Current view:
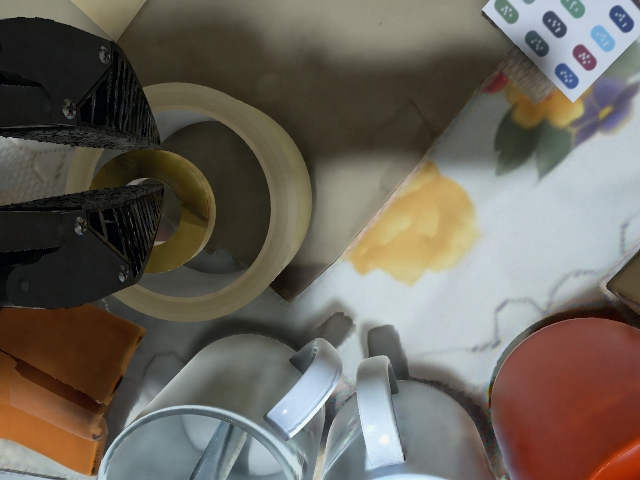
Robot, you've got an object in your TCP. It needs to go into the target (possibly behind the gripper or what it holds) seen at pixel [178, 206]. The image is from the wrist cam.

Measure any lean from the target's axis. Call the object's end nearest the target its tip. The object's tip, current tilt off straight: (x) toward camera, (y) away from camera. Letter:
y
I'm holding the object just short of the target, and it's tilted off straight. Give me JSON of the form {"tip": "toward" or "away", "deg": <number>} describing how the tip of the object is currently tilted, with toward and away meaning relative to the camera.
{"tip": "away", "deg": 4}
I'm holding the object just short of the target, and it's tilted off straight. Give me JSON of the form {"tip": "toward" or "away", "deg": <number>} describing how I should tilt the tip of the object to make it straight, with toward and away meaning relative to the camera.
{"tip": "toward", "deg": 4}
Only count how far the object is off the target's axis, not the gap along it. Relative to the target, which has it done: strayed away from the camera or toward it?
away
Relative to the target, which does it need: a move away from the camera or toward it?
toward
